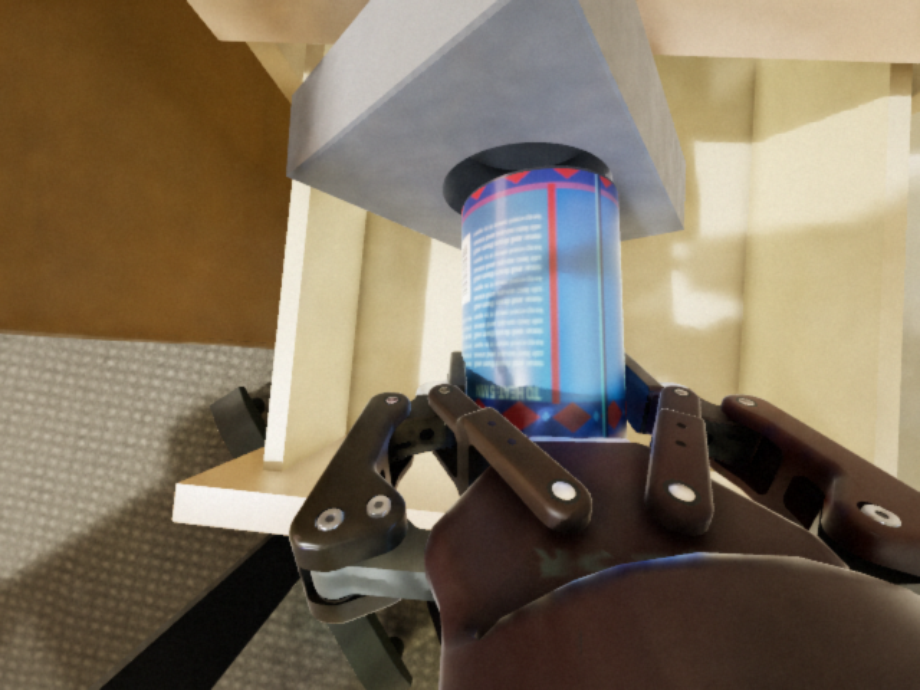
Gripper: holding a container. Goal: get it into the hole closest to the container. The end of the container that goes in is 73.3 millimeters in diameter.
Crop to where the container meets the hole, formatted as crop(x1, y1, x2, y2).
crop(340, 30, 800, 490)
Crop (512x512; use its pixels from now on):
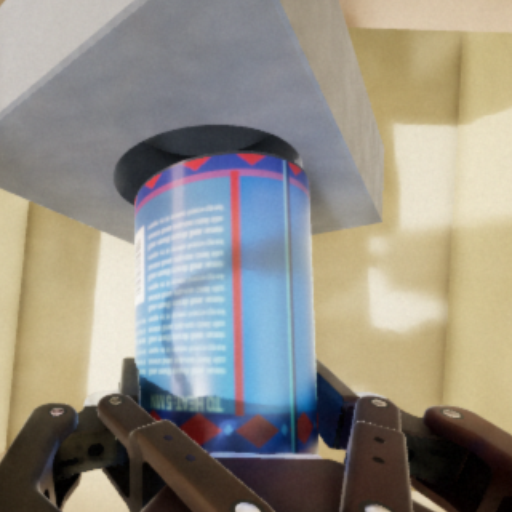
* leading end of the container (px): x=217, y=200
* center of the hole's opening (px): x=203, y=184
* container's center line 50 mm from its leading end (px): x=219, y=311
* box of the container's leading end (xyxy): [135, 148, 307, 232]
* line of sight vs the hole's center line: 63°
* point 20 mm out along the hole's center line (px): x=201, y=230
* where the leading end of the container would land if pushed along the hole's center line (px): x=217, y=194

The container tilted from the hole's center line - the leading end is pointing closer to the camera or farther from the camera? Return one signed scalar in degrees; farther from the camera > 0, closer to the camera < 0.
1

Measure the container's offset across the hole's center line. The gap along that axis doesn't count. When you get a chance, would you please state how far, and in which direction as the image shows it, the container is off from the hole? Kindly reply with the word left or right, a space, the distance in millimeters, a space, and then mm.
right 6 mm

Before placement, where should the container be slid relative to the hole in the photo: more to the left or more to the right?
It should be slid more to the left.

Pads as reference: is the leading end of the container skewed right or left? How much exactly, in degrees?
left, 1°

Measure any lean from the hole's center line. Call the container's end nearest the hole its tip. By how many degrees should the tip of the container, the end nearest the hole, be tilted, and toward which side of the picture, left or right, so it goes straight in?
3° to the right

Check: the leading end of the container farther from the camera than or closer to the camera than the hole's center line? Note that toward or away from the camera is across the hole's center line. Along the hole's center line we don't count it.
farther

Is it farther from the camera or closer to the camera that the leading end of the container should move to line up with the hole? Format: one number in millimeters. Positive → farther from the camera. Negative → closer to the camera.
-10
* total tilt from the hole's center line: 4°
